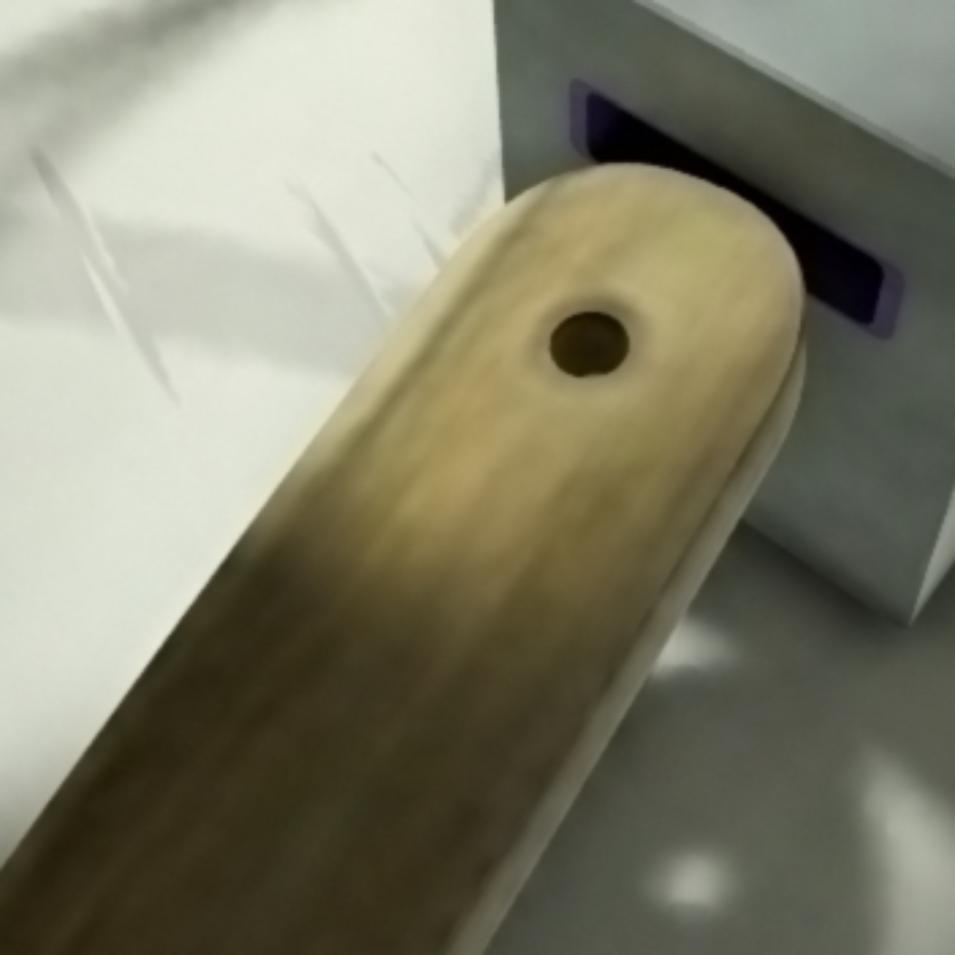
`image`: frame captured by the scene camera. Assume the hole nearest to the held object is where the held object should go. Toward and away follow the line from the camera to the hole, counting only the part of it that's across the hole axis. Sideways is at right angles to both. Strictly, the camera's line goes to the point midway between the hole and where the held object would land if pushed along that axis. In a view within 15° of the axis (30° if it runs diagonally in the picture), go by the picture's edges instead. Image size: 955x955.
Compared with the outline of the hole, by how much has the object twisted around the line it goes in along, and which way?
Anticlockwise, 5°.
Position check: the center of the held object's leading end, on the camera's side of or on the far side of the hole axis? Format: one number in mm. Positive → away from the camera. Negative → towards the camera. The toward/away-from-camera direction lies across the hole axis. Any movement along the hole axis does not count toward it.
-2.2
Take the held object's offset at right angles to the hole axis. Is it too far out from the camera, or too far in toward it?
Too far in toward the camera, 2.2 mm.
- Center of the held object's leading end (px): [706, 206]
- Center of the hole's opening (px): [726, 207]
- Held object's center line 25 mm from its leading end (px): [551, 444]
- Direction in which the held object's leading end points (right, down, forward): [0.51, -0.65, 0.57]
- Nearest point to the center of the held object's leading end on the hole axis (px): [708, 226]
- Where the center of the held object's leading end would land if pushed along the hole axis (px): [724, 186]
